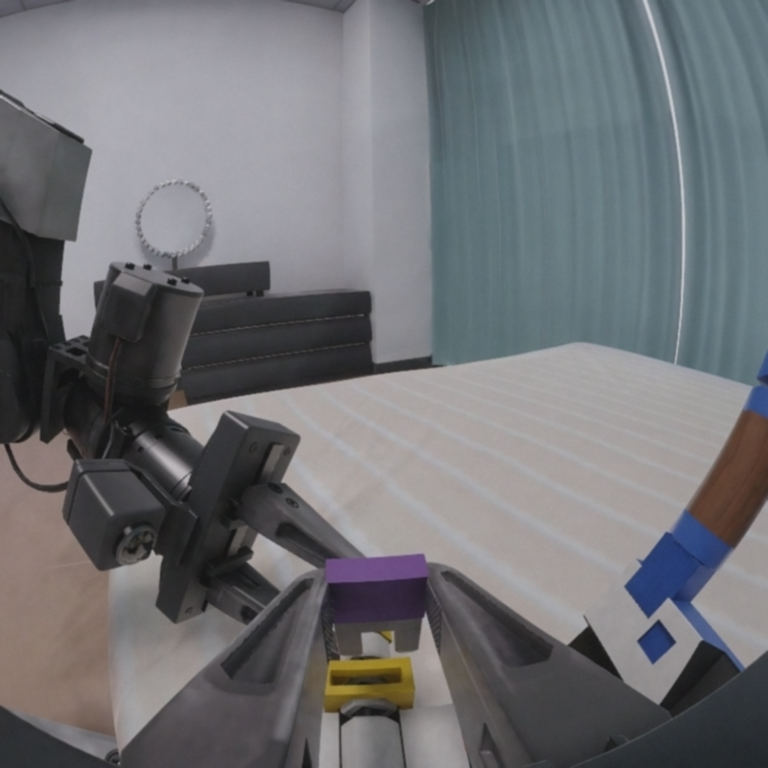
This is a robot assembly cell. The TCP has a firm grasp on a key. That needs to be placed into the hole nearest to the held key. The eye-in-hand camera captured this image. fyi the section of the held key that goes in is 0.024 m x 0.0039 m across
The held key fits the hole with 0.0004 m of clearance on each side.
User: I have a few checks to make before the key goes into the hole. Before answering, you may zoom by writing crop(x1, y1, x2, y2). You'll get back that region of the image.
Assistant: crop(290, 510, 510, 730)
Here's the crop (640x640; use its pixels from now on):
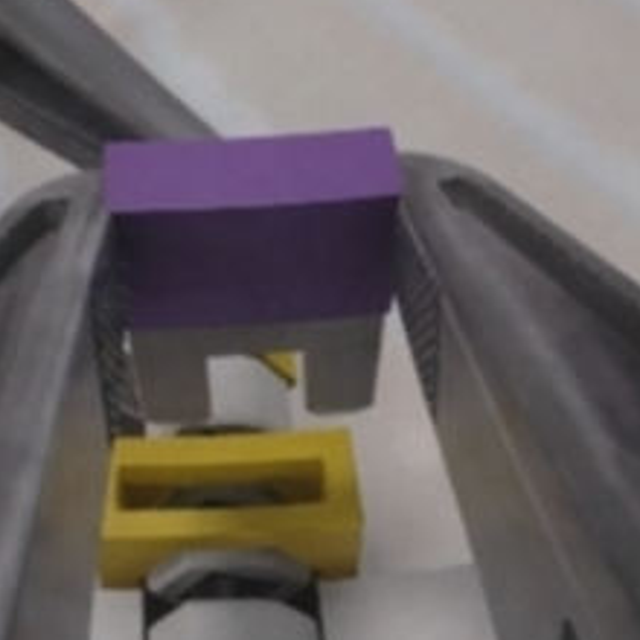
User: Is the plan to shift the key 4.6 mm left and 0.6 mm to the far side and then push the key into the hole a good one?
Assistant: Not yet. Swing the key's back end 4 degrees to the far side, pivoting on its leading end. Then make that move, and push it straight in.
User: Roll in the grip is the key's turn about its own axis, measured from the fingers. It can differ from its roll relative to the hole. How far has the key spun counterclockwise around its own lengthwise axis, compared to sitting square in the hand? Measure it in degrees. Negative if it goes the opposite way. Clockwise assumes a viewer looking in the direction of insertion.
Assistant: 1
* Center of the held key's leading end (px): [258, 414]
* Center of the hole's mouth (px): [221, 486]
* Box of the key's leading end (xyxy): [152, 395, 364, 429]
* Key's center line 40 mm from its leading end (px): [252, 188]
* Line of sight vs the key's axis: 29 degrees
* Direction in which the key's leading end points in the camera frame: [0.00, 0.94, 0.35]
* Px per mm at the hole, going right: 8.5
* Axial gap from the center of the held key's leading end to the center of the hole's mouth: 17.8 mm
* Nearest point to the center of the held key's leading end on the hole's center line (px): [214, 412]
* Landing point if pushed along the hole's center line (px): [260, 488]
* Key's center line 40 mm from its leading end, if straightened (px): [250, 167]
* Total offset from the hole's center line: 4.6 mm
